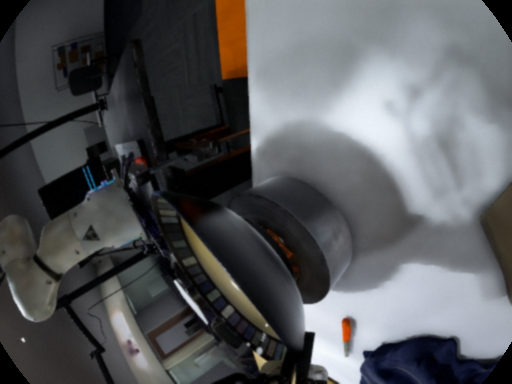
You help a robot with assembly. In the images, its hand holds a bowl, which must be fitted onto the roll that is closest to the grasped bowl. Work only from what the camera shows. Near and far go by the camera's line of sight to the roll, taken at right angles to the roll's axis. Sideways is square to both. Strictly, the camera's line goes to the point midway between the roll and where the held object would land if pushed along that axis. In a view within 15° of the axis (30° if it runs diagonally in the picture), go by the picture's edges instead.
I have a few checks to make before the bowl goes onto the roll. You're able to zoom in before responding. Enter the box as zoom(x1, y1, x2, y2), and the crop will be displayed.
zoom(150, 90, 420, 360)
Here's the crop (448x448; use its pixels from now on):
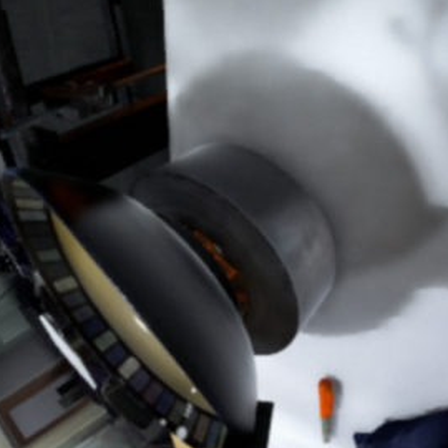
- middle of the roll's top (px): x=199, y=275
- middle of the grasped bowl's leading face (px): x=179, y=276
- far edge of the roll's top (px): x=166, y=300
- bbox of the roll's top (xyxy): [127, 172, 298, 355]
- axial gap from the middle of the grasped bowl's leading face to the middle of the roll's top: 15.7 mm
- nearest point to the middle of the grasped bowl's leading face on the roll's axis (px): x=182, y=289
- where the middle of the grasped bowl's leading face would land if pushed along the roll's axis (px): x=196, y=262
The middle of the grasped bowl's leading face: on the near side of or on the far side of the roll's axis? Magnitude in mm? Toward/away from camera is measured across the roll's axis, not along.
Hard to tell from this view: somewhere between 12.0 mm to the near side and 1.0 mm to the near side. A closer look or another angle would help.
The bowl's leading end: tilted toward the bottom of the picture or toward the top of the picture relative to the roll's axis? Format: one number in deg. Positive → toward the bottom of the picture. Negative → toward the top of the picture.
0.0
